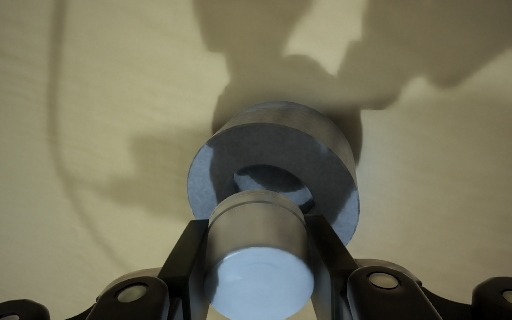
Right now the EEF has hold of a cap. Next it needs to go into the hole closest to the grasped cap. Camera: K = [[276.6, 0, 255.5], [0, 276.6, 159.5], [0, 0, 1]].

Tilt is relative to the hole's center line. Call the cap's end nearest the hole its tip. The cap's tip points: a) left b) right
a
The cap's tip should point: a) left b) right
b
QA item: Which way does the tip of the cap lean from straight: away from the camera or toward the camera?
The tip leans 5° away from the camera.
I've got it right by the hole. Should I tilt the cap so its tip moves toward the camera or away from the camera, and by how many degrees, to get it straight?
Tip toward the camera, 5°
